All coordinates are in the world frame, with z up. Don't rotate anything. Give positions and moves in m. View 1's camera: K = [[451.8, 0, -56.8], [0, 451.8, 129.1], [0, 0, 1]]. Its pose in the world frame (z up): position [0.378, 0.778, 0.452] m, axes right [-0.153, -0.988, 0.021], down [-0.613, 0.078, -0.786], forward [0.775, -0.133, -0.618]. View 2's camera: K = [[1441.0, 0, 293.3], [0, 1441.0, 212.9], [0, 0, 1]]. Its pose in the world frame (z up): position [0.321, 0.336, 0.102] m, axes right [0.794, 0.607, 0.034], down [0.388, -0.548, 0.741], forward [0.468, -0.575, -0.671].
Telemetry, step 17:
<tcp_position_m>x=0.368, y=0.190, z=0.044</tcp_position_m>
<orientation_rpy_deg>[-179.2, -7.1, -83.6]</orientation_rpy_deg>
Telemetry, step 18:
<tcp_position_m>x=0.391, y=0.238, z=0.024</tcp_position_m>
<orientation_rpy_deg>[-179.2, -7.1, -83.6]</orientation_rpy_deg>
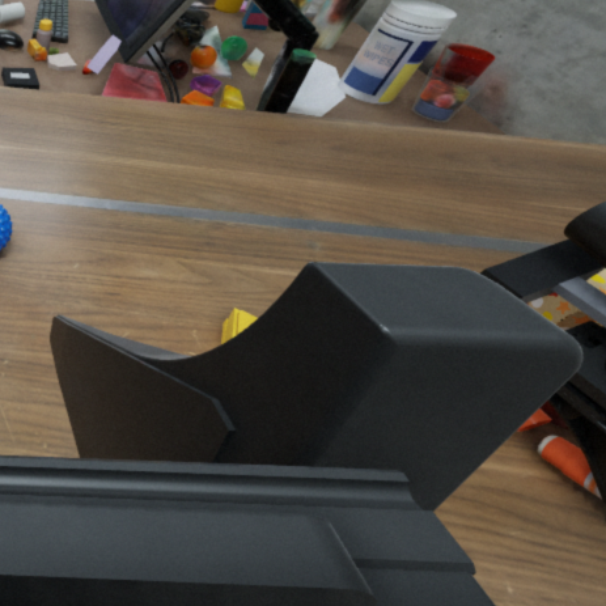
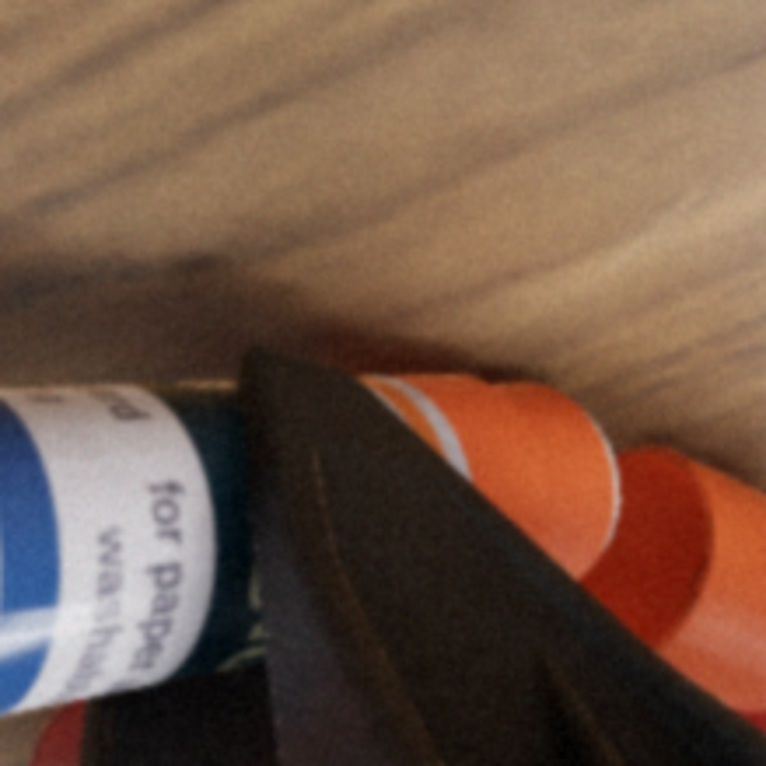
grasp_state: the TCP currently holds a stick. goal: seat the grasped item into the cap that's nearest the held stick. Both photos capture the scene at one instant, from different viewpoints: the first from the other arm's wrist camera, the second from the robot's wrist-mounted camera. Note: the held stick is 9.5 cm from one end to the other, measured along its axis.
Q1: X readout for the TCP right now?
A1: 0.391
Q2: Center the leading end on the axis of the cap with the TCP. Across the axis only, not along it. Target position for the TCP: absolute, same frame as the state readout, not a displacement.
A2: x=0.391, y=0.237, z=0.029
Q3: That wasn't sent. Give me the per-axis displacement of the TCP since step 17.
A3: x=0.023, y=0.048, z=-0.020
